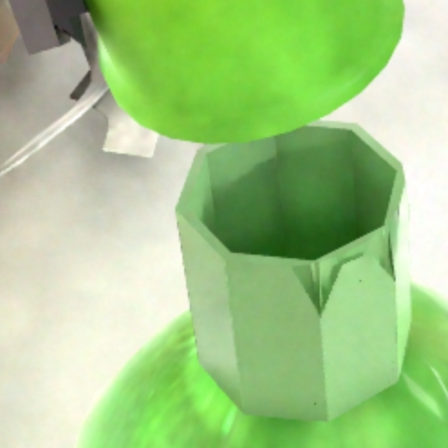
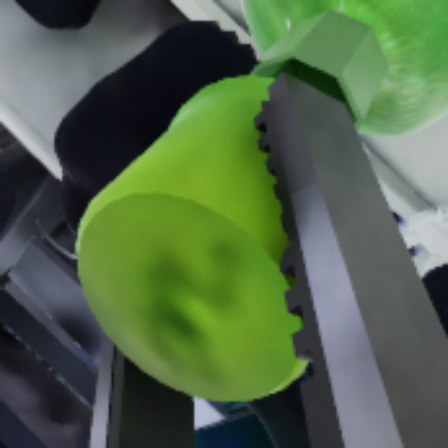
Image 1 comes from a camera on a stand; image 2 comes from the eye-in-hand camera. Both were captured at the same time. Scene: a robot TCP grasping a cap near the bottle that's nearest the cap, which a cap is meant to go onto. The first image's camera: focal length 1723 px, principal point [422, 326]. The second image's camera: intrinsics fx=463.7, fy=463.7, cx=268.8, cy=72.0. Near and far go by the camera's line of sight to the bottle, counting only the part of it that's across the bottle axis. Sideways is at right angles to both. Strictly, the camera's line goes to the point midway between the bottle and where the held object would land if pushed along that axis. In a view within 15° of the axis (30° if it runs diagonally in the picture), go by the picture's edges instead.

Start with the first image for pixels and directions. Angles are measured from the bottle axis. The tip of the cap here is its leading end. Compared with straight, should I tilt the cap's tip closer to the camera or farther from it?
Closer to the camera.
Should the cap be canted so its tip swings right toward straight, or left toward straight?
Left
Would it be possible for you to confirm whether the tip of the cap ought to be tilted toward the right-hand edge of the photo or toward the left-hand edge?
It ought to be tilted toward the left-hand edge.
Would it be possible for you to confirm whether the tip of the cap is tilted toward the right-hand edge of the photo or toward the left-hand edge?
It is tilted toward the right-hand edge.
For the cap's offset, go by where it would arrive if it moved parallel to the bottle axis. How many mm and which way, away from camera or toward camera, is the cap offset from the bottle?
0.7 mm toward the camera.
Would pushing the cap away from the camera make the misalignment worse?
No
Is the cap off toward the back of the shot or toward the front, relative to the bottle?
Toward the front
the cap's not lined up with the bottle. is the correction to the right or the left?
to the right
